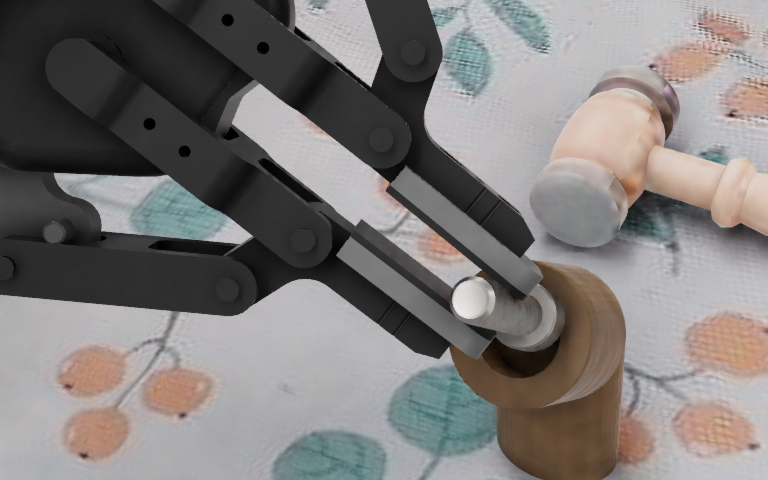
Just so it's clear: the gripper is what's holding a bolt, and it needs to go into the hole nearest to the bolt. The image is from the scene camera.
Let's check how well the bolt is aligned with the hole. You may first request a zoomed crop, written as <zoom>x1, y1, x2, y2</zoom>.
<zoom>400, 190, 620, 410</zoom>
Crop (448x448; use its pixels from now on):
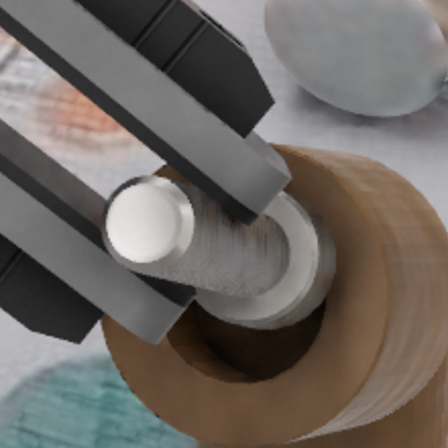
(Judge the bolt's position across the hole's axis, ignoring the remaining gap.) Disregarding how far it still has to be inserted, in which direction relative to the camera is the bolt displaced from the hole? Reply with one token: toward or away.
toward
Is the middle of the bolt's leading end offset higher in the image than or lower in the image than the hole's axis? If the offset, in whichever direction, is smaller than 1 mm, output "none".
Higher
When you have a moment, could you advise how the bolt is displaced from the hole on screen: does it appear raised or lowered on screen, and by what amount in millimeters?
Raised, 3.8 mm
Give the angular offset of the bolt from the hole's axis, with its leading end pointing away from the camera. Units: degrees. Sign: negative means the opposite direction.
3
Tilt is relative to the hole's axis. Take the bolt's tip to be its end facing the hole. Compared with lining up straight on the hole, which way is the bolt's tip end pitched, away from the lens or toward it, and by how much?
Away from the lens, 3°
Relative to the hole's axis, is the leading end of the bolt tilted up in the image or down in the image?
Down
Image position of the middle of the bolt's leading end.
(269, 260)
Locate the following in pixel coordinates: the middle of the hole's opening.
(239, 294)
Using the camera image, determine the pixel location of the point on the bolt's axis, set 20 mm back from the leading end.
(223, 246)
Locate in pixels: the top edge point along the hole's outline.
(235, 204)
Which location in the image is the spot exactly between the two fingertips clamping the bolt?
(163, 205)
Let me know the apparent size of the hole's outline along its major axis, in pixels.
180
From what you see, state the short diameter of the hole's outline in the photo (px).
170
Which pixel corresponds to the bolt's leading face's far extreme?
(202, 262)
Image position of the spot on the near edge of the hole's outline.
(326, 291)
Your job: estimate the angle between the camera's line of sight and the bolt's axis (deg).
15
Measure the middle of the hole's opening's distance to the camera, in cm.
32.1 cm
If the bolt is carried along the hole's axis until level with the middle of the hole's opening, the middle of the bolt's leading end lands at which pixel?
(275, 260)
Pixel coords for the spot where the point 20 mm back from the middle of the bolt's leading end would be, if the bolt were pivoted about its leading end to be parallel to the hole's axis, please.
(215, 261)
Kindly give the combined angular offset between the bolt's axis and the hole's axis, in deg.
5
